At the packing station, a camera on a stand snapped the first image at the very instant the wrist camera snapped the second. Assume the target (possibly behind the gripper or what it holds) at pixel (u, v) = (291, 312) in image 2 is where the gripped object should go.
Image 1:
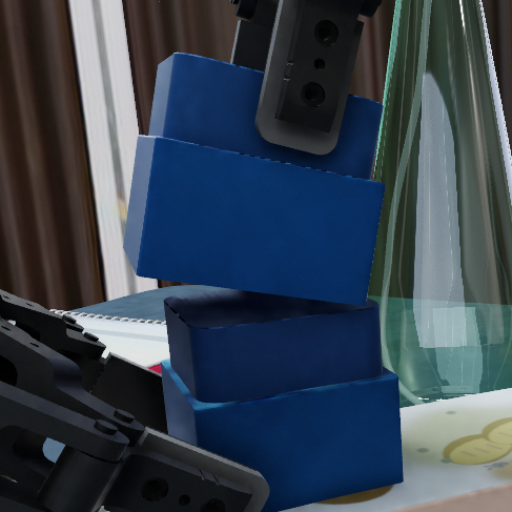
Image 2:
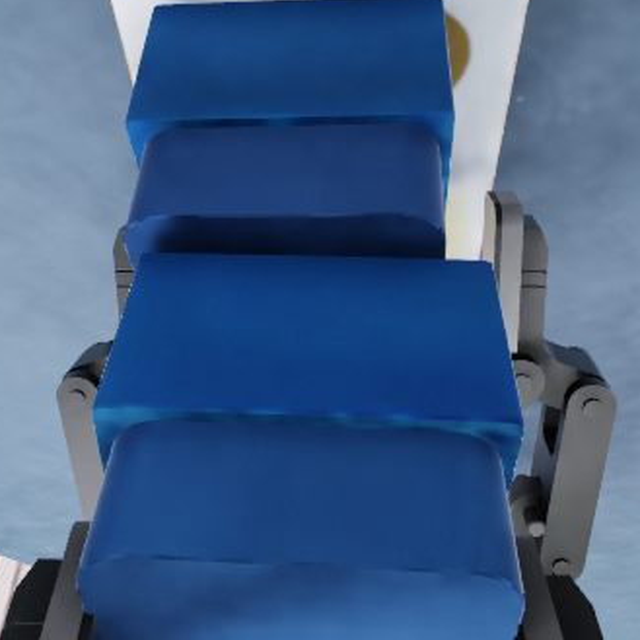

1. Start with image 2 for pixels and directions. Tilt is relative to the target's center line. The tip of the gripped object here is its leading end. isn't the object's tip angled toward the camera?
no

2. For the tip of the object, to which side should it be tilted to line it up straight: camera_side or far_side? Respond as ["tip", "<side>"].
["tip", "camera_side"]

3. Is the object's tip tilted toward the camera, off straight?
No.

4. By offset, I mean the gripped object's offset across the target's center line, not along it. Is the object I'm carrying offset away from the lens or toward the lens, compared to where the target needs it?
It's offset away from the lens.

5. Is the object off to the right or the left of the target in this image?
The right

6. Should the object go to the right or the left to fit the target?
It should go to the left.

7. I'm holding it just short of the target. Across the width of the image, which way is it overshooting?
To the right.

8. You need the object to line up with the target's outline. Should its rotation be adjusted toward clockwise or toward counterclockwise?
It should be adjusted toward counterclockwise.

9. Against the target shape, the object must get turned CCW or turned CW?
CCW

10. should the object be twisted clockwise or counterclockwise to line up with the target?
counterclockwise
